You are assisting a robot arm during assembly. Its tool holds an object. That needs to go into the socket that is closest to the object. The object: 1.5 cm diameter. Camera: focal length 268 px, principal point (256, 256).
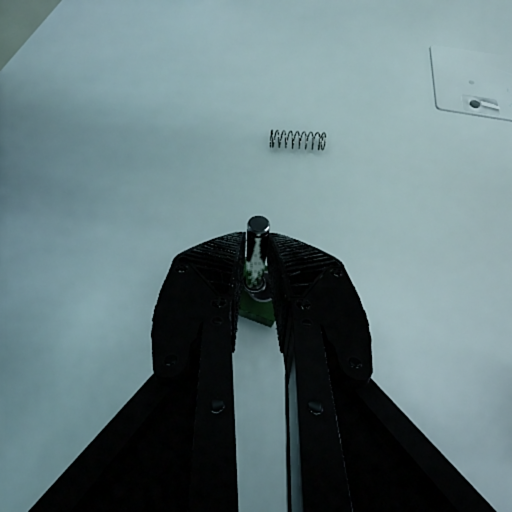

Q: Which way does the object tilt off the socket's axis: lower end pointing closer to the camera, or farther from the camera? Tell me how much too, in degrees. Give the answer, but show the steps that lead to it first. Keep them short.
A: Lower end at (254, 283)
50 mm back along its center line: (258, 233)
If it were straight, that would be at (257, 252)
The difference has a component of 20.0 px farther from the camera
At about 1.9 px/mm, that's 20.0 / 1.9 = 10.5 mm
Its back end leans asin(10.5 / 50) = 12° that way, so its lower end points closer to the camera
Answer: 12° closer
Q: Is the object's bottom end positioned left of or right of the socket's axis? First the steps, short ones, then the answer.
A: Lower end at (254, 283), socket at (263, 286)
Gap along the axis ≈ 3.5 mm
Pushed straight in, it lands at (254, 285)
Its miss has a component of 9.0 px left
Scale that way ≈ 1.54 px/mm
Offset = 9.0 / 1.54 = 5.8 mm
Answer: left
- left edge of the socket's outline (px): (249, 283)
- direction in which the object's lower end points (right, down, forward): [-0.04, 0.57, 0.82]
